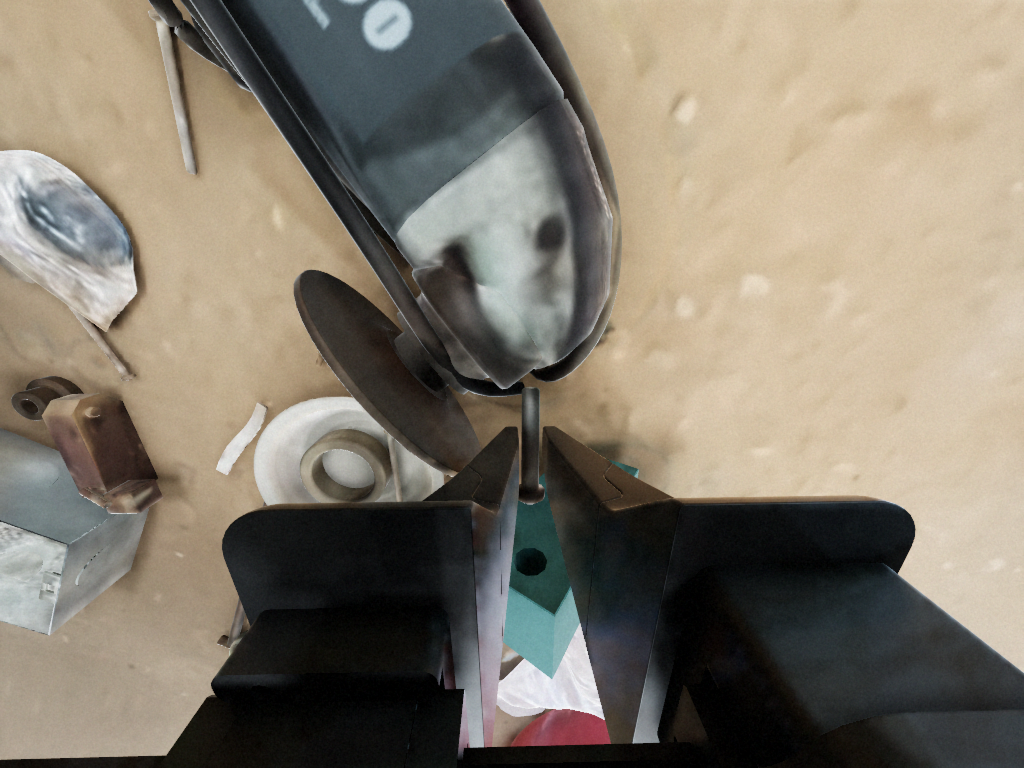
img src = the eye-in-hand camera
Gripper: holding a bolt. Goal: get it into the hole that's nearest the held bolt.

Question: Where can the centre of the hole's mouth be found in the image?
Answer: [530, 561]
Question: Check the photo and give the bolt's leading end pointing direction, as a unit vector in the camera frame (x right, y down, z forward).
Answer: [0.00, 0.99, 0.14]
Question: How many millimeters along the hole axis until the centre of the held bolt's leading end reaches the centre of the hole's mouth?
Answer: 32.1 mm
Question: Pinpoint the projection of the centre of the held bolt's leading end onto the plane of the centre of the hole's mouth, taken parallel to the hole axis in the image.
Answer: [529, 569]
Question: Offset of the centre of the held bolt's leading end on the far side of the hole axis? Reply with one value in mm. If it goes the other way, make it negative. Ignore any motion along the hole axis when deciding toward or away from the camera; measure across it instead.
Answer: -3.8
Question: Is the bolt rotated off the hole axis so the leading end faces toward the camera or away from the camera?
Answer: Toward
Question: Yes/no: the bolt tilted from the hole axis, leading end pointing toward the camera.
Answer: Yes
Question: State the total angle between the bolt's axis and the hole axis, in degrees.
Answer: 12
